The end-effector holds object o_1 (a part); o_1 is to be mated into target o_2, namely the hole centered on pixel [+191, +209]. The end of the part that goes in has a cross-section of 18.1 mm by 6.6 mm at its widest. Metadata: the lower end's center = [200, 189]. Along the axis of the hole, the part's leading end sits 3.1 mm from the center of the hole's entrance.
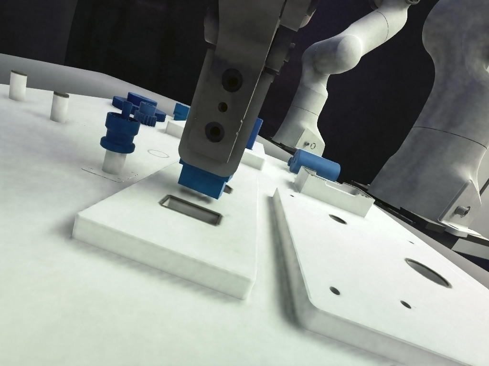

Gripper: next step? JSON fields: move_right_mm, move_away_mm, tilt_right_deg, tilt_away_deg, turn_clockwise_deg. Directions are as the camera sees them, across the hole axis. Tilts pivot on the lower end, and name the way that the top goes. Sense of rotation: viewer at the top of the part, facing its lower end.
{"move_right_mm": -0.5, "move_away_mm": -14.0, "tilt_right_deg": 0, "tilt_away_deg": 0, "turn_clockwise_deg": -4}

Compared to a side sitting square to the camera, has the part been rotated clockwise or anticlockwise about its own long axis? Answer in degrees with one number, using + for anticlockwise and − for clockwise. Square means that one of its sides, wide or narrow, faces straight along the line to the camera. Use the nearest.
-11

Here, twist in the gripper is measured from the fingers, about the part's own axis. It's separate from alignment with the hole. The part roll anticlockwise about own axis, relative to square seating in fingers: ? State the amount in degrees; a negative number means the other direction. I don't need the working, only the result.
-5

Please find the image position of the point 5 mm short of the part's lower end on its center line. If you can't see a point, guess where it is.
[203, 178]

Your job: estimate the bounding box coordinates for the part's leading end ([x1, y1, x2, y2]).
[177, 179, 221, 200]

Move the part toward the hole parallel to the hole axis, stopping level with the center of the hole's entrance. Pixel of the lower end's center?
[197, 196]

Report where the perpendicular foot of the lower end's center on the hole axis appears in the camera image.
[194, 202]
